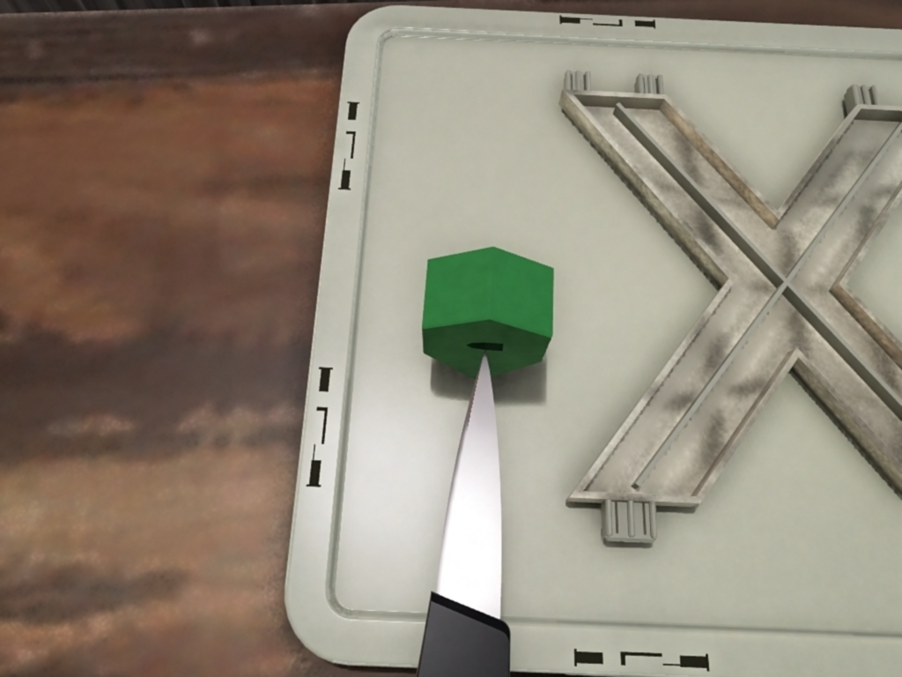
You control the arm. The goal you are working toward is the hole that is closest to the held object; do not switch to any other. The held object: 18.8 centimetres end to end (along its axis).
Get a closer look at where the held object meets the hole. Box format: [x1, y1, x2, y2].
[410, 300, 550, 440]
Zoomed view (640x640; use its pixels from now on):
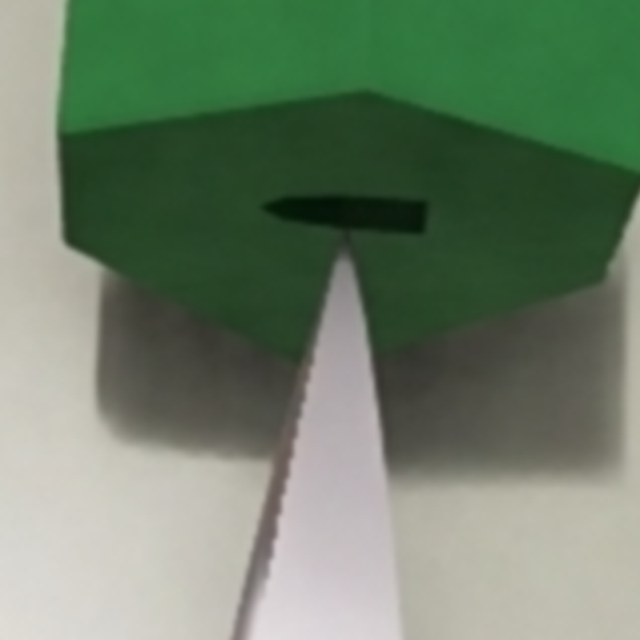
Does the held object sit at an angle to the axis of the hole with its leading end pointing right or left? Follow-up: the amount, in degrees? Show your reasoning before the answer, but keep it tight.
Leading end at (345, 230)
20 mm back along its center line: (321, 535)
If it were straight, that would be at (329, 542)
The difference has a component of 8.6 px left
At about 16.7 px/mm, that's 8.6 / 16.7 = 0.5 mm
Its rear end leans asin(0.5 / 20) = 1° that way, so its leading end points right
Final answer: 1° right
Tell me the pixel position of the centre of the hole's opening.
(343, 212)
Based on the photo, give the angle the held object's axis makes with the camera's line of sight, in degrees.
66
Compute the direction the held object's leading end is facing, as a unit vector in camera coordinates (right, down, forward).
[0.09, -0.90, 0.42]
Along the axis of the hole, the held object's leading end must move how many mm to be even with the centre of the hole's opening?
0.9 mm
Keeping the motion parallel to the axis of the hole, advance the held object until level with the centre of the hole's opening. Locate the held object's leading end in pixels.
(346, 217)
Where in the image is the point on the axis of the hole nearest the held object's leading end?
(342, 225)
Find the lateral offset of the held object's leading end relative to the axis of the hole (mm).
1.0
